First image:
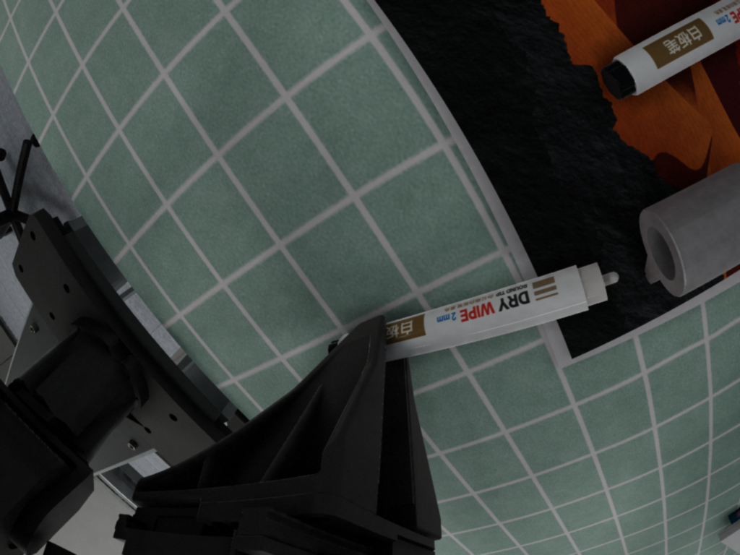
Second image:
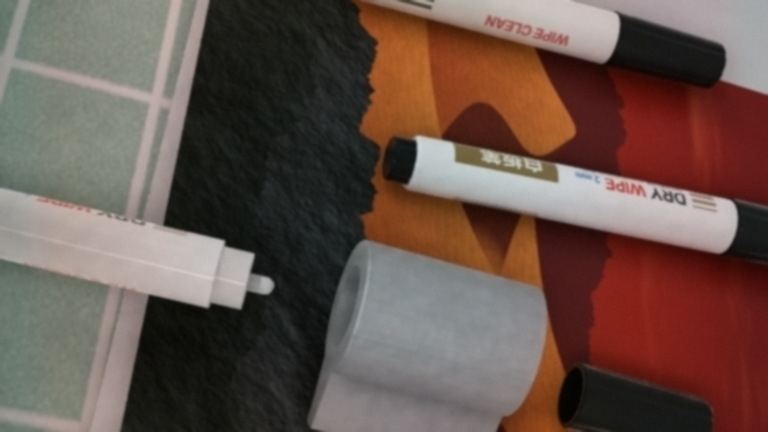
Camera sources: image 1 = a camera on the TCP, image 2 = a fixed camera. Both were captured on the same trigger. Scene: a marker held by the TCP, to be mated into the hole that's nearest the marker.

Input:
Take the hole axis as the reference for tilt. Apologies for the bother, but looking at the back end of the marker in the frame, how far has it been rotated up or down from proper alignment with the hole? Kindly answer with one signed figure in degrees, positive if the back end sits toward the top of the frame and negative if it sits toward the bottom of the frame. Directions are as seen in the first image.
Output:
+7°
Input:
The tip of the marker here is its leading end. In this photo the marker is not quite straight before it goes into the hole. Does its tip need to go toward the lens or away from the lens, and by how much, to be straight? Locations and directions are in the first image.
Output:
Away from the lens, 6°
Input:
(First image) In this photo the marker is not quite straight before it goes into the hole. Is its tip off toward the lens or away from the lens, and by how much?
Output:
Toward the lens, 6°
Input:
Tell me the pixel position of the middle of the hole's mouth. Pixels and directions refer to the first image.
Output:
x=660, y=253
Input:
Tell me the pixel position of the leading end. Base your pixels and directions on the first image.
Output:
x=618, y=275
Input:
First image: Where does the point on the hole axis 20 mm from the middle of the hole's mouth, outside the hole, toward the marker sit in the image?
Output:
x=611, y=277
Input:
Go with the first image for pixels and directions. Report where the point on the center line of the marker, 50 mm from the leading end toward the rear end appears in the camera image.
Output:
x=482, y=317
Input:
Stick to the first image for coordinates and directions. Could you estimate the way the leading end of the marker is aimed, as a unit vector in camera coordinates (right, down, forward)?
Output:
[0.83, -0.29, -0.48]
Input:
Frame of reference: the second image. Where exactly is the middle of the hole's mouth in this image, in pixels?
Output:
x=346, y=305
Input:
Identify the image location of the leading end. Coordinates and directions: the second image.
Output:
x=273, y=287
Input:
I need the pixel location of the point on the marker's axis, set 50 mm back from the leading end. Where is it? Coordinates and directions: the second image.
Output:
x=57, y=236
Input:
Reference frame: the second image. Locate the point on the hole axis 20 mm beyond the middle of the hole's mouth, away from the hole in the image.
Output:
x=263, y=283
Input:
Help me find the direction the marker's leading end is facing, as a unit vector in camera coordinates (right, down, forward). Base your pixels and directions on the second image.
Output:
[0.97, 0.23, 0.06]
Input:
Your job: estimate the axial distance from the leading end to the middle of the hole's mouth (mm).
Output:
17.5 mm
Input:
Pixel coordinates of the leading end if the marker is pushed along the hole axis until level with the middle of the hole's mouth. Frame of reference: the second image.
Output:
x=346, y=306
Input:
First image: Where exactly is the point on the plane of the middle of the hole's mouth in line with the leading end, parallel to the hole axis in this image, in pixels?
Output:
x=661, y=254
